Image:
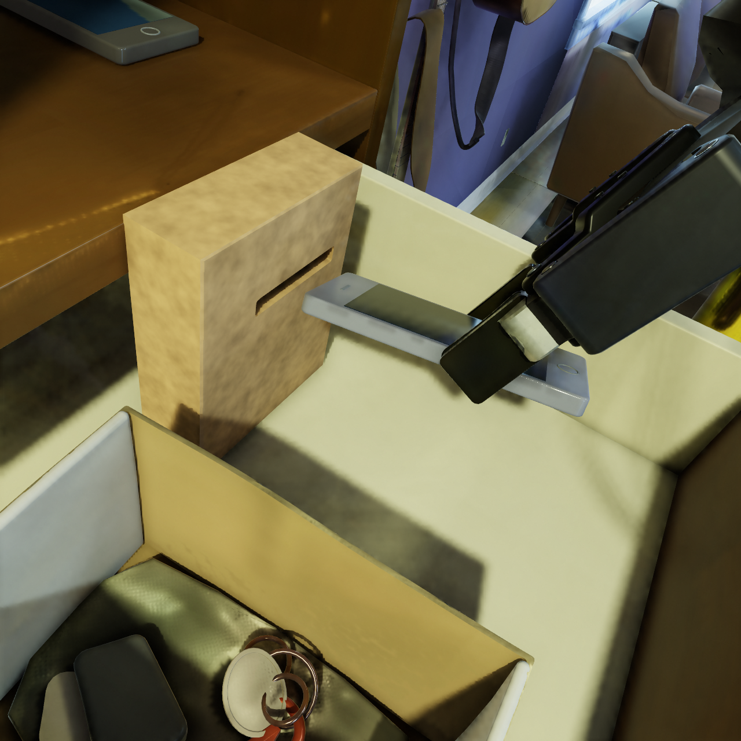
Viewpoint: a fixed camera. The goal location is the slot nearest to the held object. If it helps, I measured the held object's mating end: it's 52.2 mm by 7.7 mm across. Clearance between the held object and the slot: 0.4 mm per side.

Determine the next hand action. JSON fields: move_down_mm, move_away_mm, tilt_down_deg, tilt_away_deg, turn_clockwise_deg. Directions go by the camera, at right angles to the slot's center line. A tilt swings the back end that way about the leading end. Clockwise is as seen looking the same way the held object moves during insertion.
{"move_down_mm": 2.2, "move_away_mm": -1.0, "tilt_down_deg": 9, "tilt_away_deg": -5, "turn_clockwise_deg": -22}

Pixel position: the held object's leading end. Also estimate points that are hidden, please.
(324, 289)

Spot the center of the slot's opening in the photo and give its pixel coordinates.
(296, 279)

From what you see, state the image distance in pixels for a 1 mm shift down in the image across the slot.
2.4

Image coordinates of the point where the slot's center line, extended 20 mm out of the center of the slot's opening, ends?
(336, 301)

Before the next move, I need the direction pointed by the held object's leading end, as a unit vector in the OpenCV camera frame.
[-0.92, -0.36, 0.18]

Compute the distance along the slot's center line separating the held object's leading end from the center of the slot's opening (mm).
12.3 mm

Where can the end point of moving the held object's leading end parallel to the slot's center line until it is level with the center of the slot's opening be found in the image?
(300, 275)

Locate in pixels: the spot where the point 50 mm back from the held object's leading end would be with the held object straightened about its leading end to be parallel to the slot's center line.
(428, 348)
